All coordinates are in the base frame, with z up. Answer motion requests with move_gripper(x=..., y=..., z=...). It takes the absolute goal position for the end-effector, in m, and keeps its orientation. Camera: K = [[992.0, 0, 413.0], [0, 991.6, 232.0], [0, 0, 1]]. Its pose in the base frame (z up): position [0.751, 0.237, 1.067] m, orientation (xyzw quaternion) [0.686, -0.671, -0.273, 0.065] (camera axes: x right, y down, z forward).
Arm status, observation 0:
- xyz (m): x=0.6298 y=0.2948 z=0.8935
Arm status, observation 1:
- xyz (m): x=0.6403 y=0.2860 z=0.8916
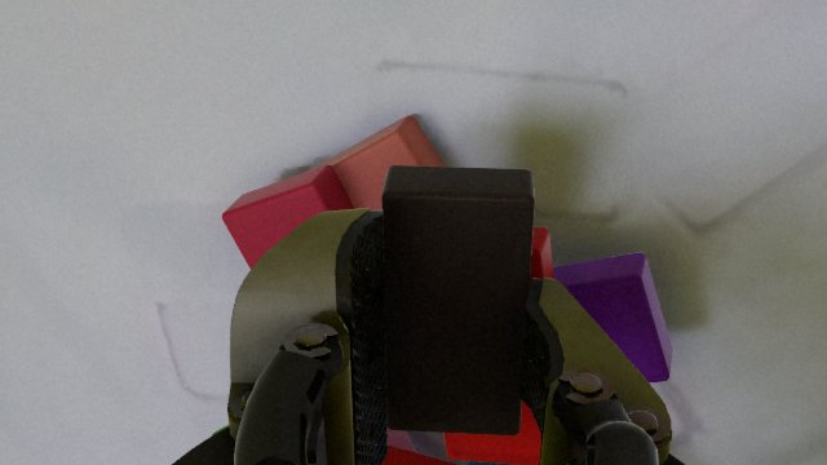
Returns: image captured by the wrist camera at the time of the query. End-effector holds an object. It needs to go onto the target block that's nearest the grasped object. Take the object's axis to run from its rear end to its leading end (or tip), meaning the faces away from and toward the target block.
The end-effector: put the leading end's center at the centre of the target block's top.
move_gripper(x=0.6162, y=0.2810, z=0.8840)
